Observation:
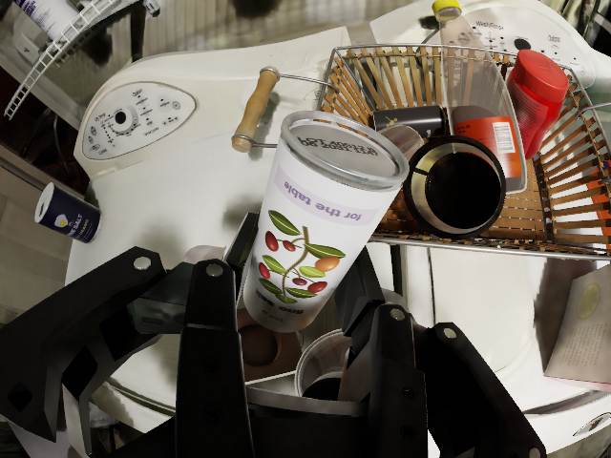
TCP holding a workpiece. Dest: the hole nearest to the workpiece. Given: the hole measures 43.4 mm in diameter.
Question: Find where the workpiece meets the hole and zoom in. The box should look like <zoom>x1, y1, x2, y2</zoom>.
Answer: <zoom>110, 108, 460, 458</zoom>
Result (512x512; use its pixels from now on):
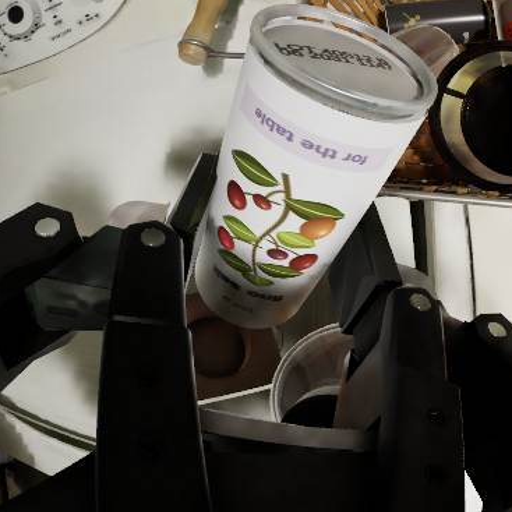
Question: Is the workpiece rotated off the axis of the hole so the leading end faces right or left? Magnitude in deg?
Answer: 0 degrees
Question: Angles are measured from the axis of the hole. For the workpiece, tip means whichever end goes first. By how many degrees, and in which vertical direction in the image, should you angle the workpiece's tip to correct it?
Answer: 7° up
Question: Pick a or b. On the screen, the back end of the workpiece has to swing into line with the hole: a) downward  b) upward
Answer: a
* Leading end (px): x=251, y=276
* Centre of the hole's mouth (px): x=214, y=342
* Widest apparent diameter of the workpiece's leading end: 113 px
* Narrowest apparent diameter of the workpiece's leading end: 94 px
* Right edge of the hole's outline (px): x=251, y=346
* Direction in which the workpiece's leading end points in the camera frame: [-0.28, 0.69, 0.66]
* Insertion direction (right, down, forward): [-0.28, 0.60, 0.75]
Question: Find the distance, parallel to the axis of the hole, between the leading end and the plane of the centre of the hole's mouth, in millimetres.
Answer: Can't tell exactly when looking along the axis: probably 98 to 122 mm. A look from the side would settle it.
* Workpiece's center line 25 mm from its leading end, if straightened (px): x=268, y=244
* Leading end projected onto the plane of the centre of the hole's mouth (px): x=215, y=342
